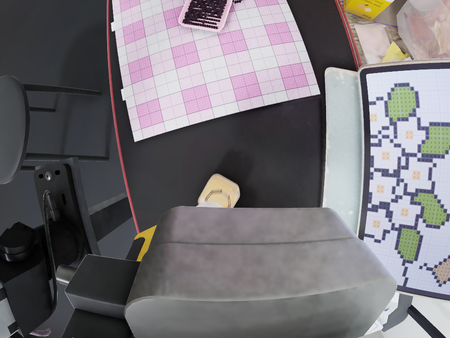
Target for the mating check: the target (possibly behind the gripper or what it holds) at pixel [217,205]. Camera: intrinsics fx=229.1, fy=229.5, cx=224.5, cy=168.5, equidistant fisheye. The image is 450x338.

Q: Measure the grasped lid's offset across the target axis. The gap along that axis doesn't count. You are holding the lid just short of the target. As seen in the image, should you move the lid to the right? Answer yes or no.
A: Yes
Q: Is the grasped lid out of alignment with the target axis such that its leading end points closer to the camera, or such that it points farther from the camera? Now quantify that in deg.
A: Farther, 5.0 degrees
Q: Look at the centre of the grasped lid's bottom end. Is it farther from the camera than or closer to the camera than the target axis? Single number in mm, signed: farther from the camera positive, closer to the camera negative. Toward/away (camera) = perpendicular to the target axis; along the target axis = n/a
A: +3.2
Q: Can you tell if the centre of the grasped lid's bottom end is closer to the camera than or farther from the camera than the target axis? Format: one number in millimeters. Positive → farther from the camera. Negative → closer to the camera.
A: +3.2
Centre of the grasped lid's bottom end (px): x=209, y=221
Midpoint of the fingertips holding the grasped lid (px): x=210, y=218
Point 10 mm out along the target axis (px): x=216, y=208
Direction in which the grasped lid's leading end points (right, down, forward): [-0.12, -0.06, 0.99]
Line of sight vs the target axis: 15.4 degrees
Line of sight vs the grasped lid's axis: 16.8 degrees
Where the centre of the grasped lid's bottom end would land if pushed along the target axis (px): x=213, y=207
